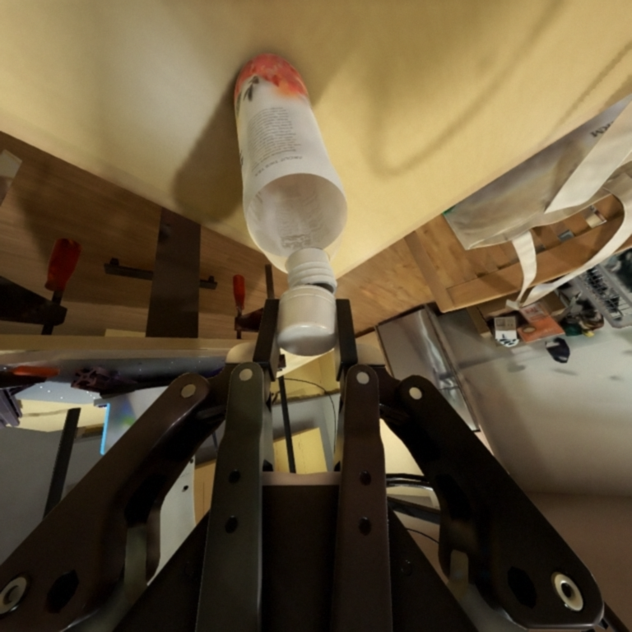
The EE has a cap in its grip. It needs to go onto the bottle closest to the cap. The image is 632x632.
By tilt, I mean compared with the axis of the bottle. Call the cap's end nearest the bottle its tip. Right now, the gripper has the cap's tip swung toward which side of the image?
Right
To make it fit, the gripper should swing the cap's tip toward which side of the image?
Left
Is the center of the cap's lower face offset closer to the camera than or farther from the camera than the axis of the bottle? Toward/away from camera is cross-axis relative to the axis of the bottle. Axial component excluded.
Farther
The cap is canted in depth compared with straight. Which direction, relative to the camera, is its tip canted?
Away from the camera
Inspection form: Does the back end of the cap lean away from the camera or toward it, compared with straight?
The back end leans 17° toward the camera.
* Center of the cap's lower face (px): (308, 306)
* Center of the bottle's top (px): (314, 294)
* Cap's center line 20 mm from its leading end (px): (307, 336)
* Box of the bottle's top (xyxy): [292, 281, 336, 304]
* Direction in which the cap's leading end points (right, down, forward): [0.00, -0.77, 0.64]
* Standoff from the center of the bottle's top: 5 mm
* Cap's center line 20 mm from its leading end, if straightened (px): (315, 340)
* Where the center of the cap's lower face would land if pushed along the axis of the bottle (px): (306, 297)
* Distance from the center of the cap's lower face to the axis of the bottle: 5 mm
